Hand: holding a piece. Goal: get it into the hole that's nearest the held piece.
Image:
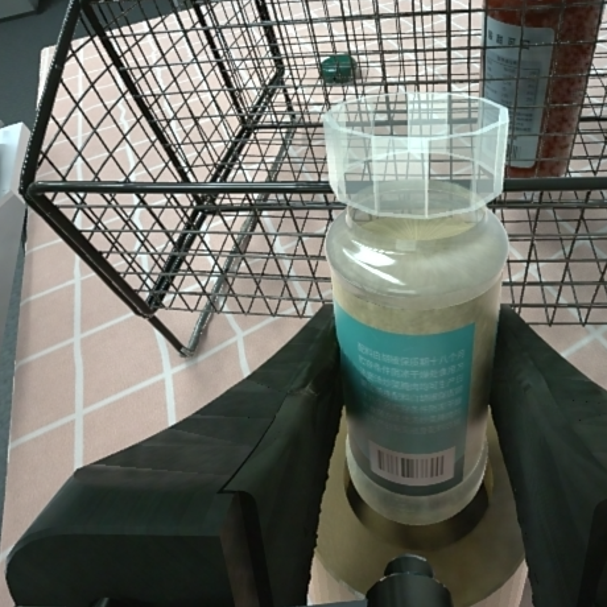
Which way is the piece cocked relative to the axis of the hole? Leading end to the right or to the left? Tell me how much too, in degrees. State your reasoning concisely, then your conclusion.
Leading end at (416, 456)
50 mm back along its center line: (416, 318)
If it were straight, that would be at (420, 311)
The difference has a component of 3.9 px to the left
At about 4.35 px/mm, that's 3.9 / 4.35 = 0.9 mm
Its tail end leans asin(0.9 / 50) = 1° that way, so its leading end points to the right
So: Right, 1 deg
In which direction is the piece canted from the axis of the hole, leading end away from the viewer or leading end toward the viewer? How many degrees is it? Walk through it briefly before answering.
If it were straight, the piece would be seen about 36° from end-on
It's seen about 33° from end-on
Its tail end leans 36 - 33 = 3° toward the viewer, so its leading end points away from the viewer
So: Away, 3 deg
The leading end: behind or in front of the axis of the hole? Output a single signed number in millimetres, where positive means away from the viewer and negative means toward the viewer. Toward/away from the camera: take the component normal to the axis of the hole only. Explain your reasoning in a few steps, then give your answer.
Leading end at (416, 456), hole at (417, 468)
Gap along the axis ≈ 5.5 mm
Pushed straight in, it lands at (415, 469)
Its miss has a component of 1.2 px toward the viewer
Scale that way ≈ 3.28 px/mm
Offset = 1.2 / 3.28 = 0.4 mm
So: -0.4
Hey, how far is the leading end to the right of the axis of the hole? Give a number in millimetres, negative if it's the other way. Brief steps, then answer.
Leading end at (416, 456), hole at (417, 468)
Gap along the axis ≈ 5.5 mm
Pushed straight in, it lands at (415, 469)
Its miss has a component of 1.8 px to the left
Scale that way ≈ 3.49 px/mm
Offset = 1.8 / 3.49 = 0.5 mm
So: -0.5
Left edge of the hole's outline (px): (344, 463)
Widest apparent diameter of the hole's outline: 151 px
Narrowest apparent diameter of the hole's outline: 141 px
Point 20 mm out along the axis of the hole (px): (419, 418)
